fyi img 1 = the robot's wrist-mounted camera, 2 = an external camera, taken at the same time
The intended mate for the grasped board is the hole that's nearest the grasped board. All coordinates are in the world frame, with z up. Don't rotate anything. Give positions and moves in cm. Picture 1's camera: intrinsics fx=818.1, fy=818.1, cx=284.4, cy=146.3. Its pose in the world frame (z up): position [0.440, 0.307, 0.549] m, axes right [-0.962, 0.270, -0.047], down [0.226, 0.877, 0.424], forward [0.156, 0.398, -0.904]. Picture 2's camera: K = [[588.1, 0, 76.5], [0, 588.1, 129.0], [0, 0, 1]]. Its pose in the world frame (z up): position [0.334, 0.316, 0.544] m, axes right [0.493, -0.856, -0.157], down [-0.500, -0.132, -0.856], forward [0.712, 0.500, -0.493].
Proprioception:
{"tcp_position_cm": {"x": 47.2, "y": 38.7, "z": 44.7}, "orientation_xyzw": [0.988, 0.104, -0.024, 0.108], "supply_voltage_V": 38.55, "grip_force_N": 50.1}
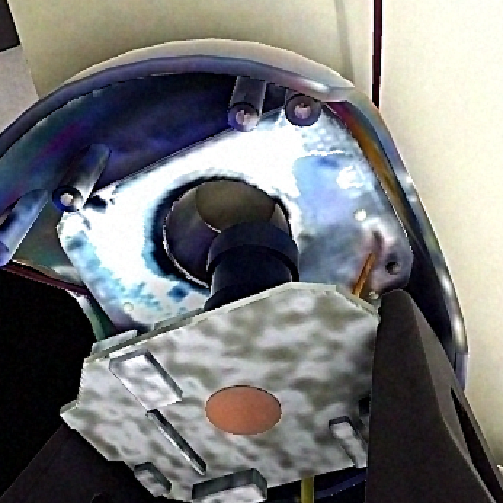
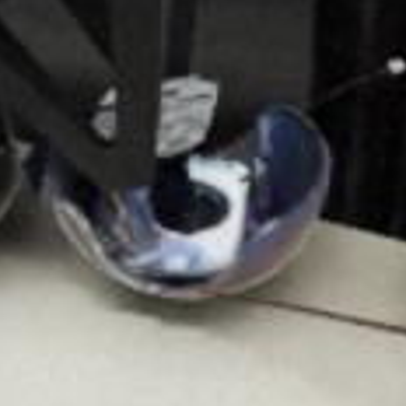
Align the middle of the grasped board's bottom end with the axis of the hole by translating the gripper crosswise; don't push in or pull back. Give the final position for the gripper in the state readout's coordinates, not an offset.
{"x": 47.7, "y": 38.5, "z": 44.7}
